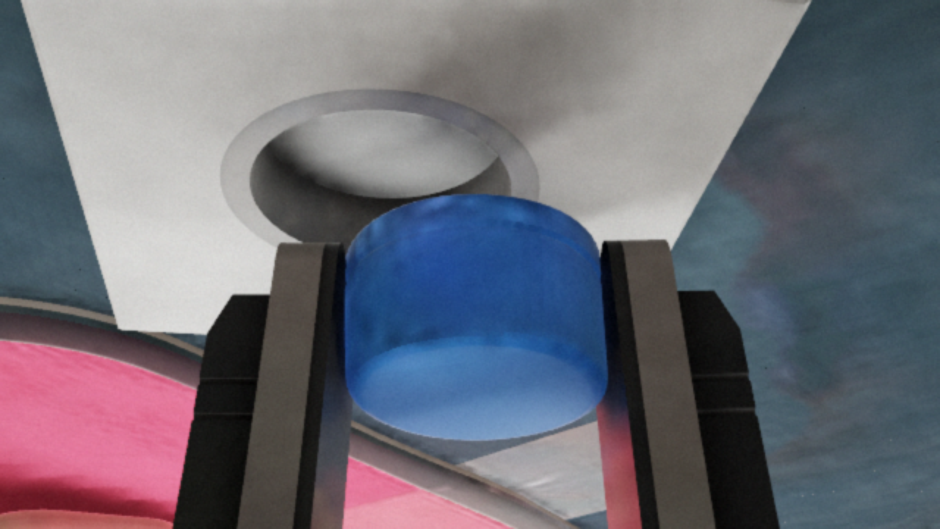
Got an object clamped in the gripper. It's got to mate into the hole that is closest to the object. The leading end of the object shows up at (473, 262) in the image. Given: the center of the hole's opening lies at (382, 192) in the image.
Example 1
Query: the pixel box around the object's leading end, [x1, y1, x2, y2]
[346, 190, 599, 320]
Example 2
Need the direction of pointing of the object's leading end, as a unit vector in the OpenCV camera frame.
[-0.01, -0.86, 0.51]
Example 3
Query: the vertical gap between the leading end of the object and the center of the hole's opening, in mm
12.4 mm
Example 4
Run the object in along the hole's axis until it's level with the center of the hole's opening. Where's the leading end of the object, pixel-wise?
(472, 176)
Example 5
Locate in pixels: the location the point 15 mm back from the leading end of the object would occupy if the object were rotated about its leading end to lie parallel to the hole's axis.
(474, 378)
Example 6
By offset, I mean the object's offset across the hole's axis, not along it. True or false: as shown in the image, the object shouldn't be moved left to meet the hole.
False
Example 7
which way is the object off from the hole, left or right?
right
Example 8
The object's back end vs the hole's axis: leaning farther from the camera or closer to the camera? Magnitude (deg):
Farther, 0.6°
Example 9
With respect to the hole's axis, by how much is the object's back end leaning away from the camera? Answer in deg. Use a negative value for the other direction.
0.6
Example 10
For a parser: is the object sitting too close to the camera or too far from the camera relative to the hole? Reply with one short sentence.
It is too close to the camera.
